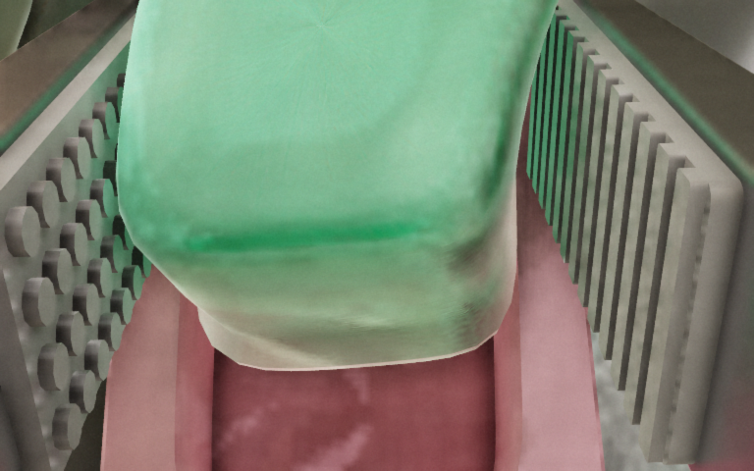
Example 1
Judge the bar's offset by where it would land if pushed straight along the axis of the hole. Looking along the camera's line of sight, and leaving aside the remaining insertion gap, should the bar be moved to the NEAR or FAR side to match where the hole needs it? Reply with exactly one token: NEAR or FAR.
NEAR
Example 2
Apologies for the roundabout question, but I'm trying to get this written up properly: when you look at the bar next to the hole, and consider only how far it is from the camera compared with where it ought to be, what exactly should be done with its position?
Move it closer to the camera
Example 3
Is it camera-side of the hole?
No.
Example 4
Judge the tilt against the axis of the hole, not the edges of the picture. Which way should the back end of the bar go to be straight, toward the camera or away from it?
Away from the camera, by 3°.
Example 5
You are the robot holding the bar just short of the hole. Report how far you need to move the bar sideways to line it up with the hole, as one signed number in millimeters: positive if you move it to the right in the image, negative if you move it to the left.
-2.4 mm
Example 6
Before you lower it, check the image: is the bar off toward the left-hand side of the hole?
No
